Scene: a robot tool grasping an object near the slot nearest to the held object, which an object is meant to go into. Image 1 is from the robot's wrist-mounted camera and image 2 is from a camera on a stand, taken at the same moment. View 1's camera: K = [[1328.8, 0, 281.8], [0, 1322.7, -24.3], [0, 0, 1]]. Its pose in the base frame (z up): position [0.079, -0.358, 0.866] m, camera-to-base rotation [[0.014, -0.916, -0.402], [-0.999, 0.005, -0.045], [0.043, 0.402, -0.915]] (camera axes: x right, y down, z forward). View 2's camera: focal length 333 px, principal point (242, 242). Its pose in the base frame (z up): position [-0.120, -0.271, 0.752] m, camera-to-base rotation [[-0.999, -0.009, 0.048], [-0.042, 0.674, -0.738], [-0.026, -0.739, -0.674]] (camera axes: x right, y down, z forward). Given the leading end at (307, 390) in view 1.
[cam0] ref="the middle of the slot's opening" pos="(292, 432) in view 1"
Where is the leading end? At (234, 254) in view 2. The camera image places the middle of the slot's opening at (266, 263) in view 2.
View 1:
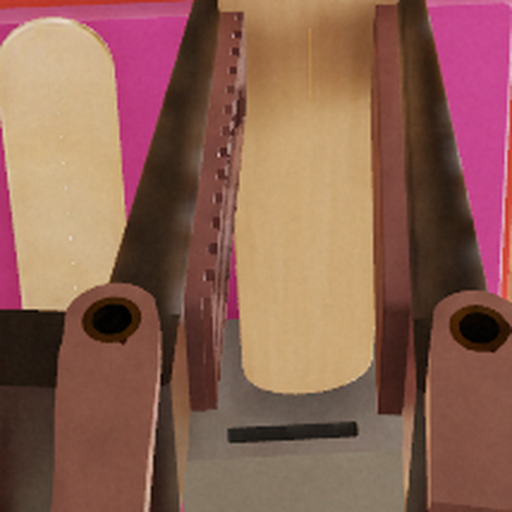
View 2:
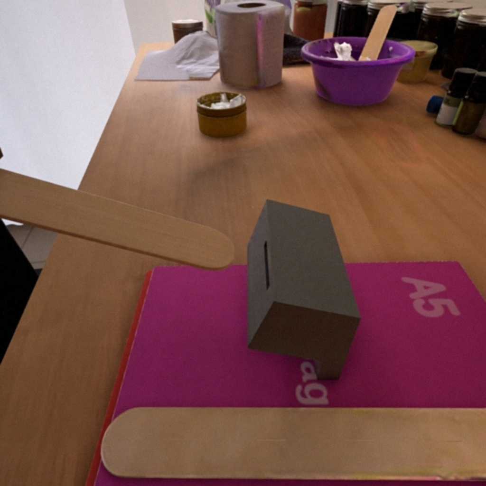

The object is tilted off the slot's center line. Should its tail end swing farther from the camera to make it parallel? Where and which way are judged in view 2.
Yes
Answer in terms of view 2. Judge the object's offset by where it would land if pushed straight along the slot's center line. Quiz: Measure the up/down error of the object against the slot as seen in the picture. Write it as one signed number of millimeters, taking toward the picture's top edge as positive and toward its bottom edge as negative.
+1.0 mm
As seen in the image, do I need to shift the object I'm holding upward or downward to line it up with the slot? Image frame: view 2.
downward
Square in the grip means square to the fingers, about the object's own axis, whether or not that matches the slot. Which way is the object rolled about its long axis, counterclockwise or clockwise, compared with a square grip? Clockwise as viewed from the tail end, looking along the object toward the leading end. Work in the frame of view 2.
Counterclockwise
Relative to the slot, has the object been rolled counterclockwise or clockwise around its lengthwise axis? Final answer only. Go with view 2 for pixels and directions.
Counterclockwise
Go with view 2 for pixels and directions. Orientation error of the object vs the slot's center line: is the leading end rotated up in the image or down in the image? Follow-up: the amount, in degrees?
Down, 3°
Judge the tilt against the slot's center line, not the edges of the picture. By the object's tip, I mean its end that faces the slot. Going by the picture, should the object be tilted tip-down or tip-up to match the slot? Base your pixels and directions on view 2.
tip-up
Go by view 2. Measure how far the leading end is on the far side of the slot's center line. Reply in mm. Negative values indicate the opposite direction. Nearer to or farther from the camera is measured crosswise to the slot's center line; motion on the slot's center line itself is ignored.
+3.3
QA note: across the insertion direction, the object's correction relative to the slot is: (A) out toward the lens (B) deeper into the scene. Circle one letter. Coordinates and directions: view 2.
A
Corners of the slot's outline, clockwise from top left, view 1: (226, 428), (357, 421), (358, 437), (227, 443)
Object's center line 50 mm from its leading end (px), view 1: (309, 260)
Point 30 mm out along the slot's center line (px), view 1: (292, 354)
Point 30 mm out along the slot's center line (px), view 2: (198, 249)
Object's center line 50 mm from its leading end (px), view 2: (117, 222)
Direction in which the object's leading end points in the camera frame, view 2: [0.93, 0.27, 0.24]
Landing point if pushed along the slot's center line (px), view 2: (265, 261)
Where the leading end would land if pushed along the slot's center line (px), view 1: (306, 425)
